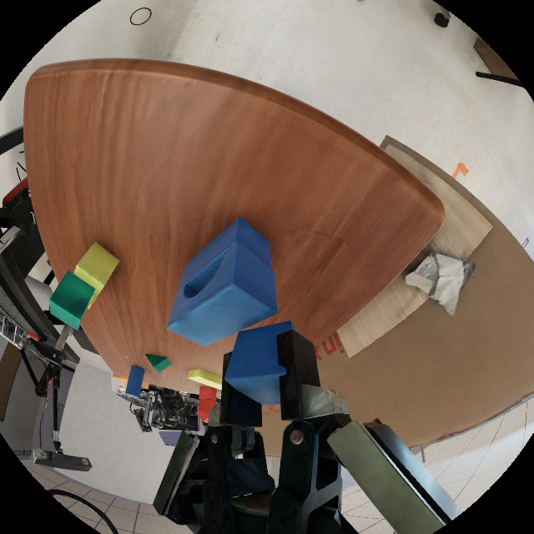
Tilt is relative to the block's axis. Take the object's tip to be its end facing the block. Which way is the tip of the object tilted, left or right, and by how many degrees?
Right, 10 degrees
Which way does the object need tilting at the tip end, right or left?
Left
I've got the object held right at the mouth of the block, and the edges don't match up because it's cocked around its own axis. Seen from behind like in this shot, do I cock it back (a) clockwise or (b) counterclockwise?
b
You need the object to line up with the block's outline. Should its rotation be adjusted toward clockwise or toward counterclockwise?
It should be adjusted toward counterclockwise.
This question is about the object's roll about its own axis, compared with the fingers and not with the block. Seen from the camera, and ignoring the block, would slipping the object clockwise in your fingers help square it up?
No
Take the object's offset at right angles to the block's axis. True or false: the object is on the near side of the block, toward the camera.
False
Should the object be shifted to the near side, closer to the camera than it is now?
Yes
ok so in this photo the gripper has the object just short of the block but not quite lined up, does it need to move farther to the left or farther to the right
farther to the left
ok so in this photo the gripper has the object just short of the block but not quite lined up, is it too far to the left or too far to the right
too far to the right
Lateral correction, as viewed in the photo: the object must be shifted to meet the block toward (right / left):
Left
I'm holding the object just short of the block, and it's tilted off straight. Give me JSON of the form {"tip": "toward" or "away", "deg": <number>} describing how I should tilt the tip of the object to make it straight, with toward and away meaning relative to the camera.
{"tip": "toward", "deg": 11}
